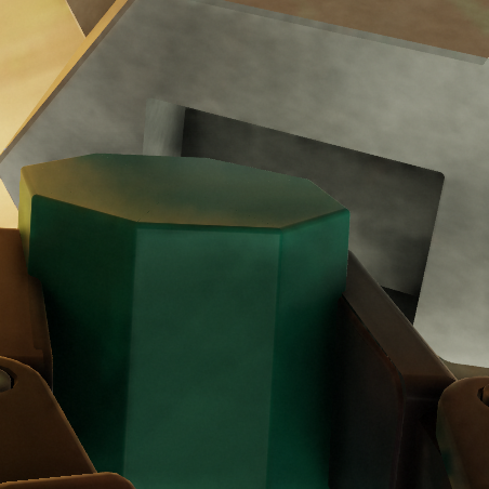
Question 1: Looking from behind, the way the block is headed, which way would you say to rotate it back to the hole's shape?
Clockwise.
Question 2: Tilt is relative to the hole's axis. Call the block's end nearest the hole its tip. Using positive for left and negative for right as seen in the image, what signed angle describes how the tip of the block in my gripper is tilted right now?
-24°
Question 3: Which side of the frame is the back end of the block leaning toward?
Left
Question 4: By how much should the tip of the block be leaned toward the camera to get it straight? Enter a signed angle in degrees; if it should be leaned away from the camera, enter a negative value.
18°
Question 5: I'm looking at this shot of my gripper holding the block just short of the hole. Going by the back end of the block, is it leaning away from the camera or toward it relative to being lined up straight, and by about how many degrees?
Toward the camera, 18°
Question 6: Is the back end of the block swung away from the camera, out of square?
No
